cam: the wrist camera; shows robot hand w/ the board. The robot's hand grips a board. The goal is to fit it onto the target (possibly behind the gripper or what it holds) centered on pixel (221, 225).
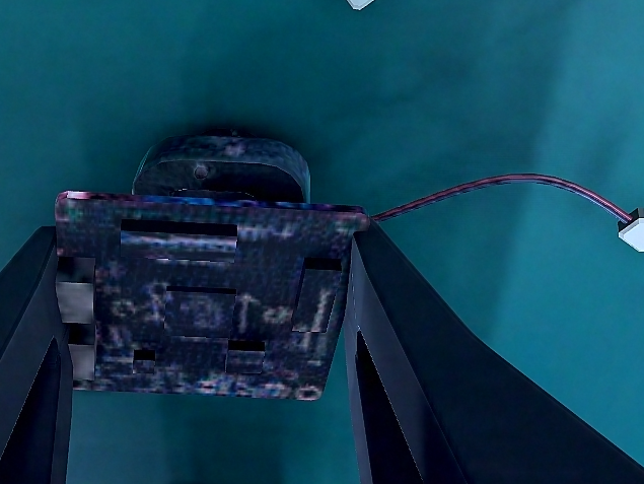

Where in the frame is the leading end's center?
(202, 299)
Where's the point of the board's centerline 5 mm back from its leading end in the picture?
(202, 328)
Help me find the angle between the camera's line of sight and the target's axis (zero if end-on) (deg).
42°
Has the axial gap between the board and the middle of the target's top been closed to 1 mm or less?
no
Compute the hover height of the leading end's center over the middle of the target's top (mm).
15 mm
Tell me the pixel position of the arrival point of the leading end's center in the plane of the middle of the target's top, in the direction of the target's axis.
(220, 226)
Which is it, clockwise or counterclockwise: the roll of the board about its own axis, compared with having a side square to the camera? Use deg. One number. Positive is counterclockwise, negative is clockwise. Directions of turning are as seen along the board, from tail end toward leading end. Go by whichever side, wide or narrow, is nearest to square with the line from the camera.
-4
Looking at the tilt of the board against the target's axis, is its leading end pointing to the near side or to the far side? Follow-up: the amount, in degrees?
near side, 1°
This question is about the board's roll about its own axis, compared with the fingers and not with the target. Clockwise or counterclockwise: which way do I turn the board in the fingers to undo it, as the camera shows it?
counterclockwise
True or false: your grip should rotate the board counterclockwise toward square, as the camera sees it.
True
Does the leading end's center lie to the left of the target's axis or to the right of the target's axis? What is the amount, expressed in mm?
0 mm
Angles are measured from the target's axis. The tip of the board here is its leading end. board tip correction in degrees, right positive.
10
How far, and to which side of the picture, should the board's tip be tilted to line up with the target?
10° to the right
